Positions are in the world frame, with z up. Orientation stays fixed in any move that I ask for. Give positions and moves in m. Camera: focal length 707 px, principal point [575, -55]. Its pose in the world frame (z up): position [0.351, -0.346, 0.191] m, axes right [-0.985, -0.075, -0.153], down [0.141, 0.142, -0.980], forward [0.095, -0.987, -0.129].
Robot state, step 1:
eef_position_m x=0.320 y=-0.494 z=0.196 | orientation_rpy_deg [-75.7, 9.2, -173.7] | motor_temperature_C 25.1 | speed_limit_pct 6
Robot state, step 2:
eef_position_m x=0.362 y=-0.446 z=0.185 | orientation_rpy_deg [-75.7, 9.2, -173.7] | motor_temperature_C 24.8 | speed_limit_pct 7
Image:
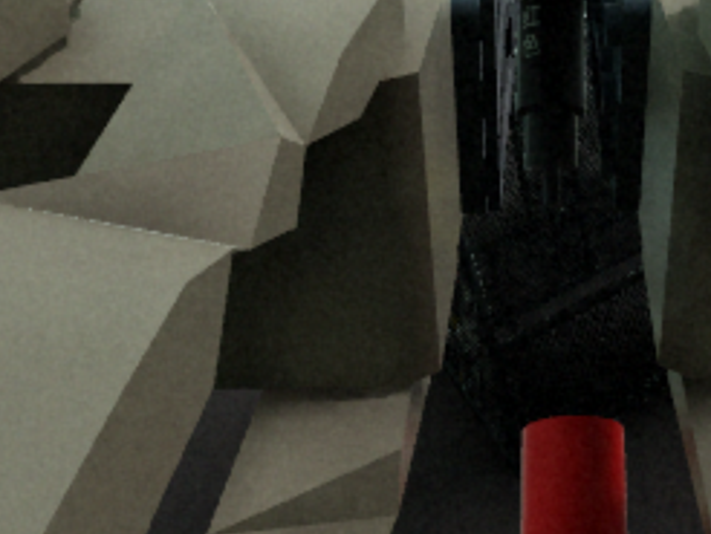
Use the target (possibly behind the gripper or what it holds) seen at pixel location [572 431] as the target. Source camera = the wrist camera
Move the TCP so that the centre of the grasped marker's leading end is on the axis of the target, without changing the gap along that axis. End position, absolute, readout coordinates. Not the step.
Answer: x=0.359 y=-0.445 z=0.186
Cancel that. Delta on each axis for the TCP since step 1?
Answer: x=0.042 y=0.048 z=-0.011
